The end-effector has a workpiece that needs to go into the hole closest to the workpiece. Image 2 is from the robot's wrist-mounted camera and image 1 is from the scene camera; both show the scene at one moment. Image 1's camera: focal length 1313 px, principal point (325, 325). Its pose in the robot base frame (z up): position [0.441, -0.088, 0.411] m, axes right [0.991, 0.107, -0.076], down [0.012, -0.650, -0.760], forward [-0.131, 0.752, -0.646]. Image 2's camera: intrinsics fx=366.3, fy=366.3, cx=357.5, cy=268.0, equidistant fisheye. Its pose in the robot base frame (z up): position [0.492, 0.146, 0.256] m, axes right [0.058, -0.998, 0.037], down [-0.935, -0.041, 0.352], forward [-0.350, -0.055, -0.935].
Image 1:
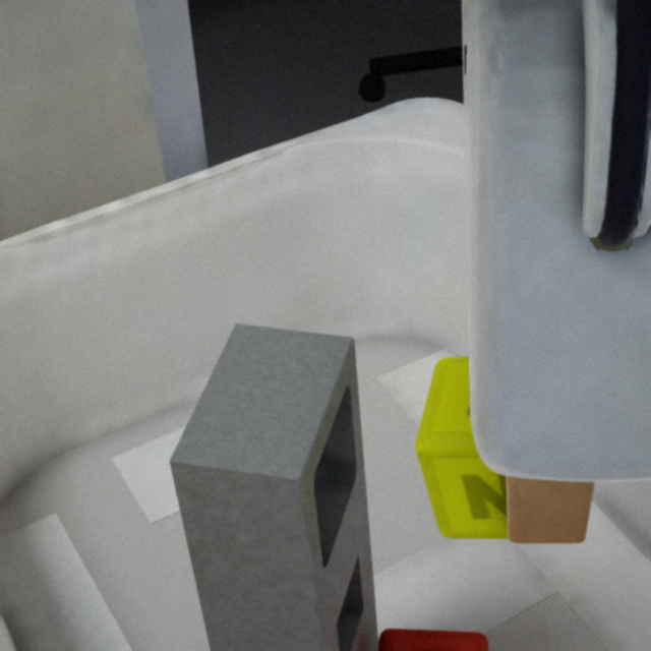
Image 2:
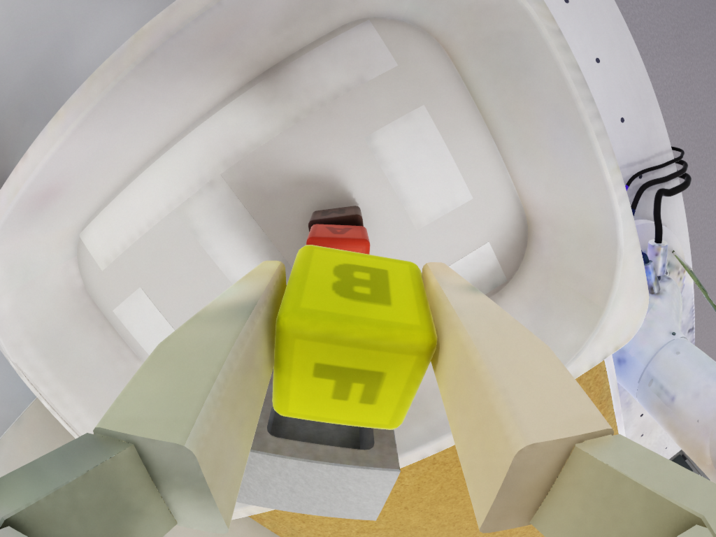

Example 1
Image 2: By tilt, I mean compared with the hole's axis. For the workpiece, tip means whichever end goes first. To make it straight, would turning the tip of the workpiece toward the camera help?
Yes
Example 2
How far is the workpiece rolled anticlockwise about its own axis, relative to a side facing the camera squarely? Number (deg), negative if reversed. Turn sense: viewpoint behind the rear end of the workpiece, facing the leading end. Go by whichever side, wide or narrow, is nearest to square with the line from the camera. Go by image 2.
7
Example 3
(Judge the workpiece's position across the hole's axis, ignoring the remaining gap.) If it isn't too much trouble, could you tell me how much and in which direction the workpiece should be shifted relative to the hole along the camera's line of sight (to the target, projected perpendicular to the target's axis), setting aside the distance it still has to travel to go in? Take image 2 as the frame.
17 mm away from the camera
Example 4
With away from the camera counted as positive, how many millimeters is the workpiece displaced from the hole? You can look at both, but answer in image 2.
-17 mm
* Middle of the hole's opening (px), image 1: (336, 476)
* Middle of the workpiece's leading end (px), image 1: (436, 447)
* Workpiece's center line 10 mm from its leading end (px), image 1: (475, 446)
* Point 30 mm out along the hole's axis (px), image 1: (447, 492)
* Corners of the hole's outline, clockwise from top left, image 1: (349, 379), (357, 474), (324, 574), (312, 478)
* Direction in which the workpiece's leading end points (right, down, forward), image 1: [-0.94, 0.05, 0.33]
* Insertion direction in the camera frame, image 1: [-0.96, -0.11, 0.24]
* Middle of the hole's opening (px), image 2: (323, 408)
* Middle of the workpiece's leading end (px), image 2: (339, 380)
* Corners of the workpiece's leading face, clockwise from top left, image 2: (291, 334), (391, 349), (398, 433), (273, 417)
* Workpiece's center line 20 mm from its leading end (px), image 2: (351, 329)
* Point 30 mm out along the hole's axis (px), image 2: (337, 341)
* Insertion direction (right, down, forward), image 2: [-0.21, 0.92, 0.34]
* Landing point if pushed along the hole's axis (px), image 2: (324, 442)
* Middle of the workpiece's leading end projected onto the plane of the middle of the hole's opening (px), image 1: (330, 433)
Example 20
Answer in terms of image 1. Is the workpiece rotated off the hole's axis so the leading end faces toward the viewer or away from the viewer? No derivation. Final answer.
Away
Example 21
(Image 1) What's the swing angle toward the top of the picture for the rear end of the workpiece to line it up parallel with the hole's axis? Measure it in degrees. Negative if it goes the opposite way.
-8
